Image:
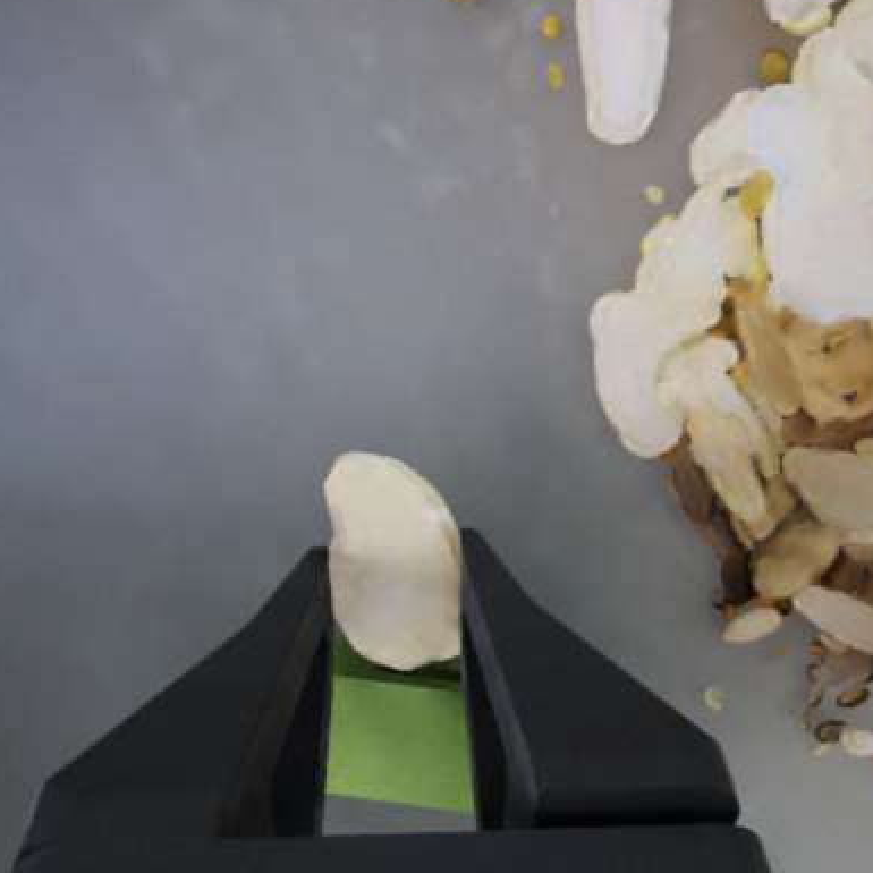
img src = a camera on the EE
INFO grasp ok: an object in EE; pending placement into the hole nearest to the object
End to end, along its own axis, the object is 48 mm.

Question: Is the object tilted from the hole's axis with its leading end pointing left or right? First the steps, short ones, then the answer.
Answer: Leading end at (412, 667)
30 mm back along its center line: (388, 543)
If it were straight, that would be at (418, 532)
The difference has a component of 29.0 px left
At about 5.95 px/mm, that's 29.0 / 5.95 = 4.9 mm
Its tail end leans asin(4.9 / 30) = 9° that way, so its leading end points right
=> right
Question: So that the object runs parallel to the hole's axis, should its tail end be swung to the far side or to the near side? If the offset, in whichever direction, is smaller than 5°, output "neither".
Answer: far side
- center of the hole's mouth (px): (443, 674)
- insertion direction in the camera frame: [-0.06, 0.78, 0.63]
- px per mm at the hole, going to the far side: 3.3
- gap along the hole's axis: 2.0 mm
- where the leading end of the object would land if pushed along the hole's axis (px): (412, 675)
